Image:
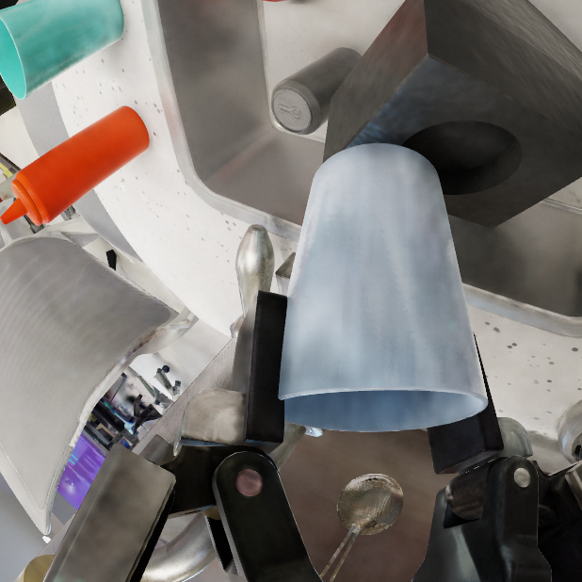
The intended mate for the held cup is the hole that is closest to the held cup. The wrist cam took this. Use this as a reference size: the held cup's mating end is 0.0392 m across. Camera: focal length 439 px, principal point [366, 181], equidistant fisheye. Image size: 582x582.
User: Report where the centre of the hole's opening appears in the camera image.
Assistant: [459, 162]
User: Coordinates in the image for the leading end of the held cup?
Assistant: [375, 188]
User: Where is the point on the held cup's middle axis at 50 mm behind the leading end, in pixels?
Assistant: [381, 351]
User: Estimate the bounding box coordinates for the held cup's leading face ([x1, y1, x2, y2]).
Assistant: [311, 140, 439, 226]
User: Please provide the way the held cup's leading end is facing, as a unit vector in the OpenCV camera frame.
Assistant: [-0.01, -0.74, 0.67]
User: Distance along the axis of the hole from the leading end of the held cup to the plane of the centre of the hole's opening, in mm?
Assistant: 13.1 mm
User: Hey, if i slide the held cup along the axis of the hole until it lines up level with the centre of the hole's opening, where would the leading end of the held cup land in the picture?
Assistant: [377, 152]
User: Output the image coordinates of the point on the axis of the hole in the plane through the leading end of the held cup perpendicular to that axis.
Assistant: [462, 197]
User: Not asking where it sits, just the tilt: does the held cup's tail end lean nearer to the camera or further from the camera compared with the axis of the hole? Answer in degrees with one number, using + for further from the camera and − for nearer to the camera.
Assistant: -9.6
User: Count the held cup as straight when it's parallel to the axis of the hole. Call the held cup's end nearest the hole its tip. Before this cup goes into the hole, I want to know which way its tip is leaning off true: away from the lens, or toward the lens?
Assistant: Away from the lens
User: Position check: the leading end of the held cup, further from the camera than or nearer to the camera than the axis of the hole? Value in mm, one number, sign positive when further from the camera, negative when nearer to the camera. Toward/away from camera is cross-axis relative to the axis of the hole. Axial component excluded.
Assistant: -6.5
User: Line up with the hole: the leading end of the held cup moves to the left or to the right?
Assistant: right
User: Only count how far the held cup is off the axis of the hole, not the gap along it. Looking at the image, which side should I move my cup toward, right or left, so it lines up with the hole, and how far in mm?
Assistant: Right, 25.9 mm
